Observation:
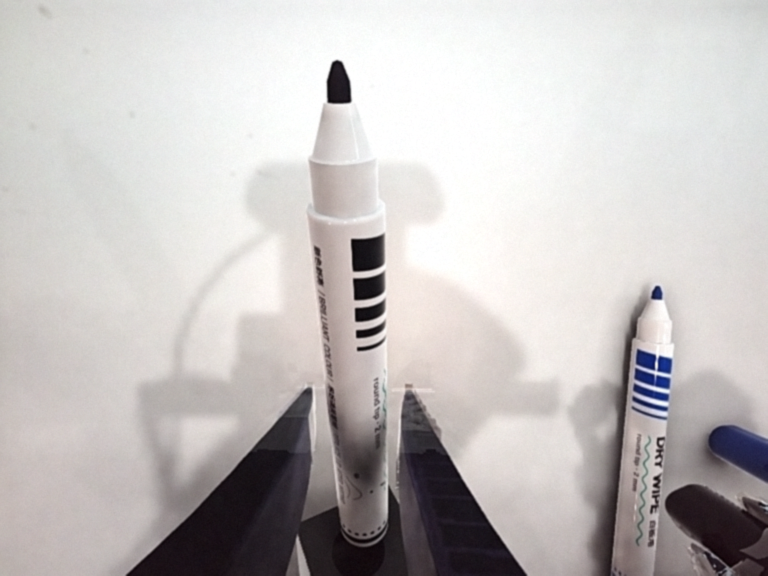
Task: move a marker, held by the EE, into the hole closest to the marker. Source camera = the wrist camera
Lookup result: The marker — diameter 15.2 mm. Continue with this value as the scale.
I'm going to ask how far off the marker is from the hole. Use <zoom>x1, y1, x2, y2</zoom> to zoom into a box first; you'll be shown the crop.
<zoom>240, 356, 460, 576</zoom>
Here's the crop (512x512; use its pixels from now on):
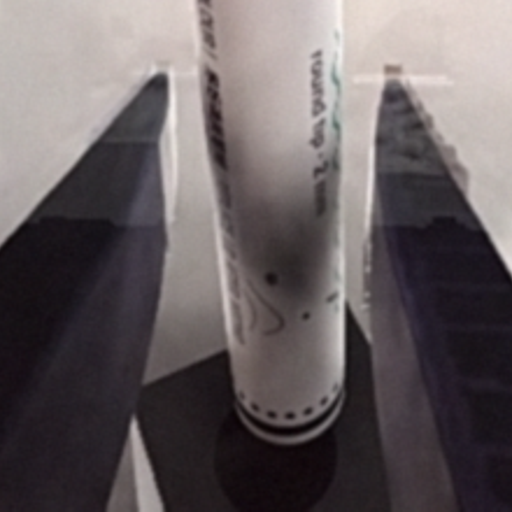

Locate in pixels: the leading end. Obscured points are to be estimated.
x=290, y=405

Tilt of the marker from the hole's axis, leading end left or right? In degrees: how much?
right, 3°

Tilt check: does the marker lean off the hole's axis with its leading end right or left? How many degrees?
right, 3°

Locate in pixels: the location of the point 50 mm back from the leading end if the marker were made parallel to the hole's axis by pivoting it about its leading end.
x=302, y=160

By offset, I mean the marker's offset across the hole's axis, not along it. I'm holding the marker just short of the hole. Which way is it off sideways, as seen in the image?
Right.

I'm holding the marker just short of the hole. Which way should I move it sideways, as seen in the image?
Left.

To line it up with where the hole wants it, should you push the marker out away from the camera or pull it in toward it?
Pull in

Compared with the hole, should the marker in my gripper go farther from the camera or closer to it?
It should go closer to the camera.

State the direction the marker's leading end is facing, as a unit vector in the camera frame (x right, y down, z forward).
[0.01, 0.85, 0.53]

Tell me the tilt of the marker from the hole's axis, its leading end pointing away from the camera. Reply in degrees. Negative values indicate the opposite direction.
1

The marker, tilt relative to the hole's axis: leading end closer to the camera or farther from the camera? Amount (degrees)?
farther, 1°

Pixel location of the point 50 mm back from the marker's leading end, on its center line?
x=276, y=168

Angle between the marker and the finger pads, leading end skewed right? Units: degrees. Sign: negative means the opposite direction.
1

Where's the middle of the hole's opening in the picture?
x=275, y=452

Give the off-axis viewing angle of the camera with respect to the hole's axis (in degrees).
27°

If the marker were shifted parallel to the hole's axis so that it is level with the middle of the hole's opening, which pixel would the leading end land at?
x=290, y=409
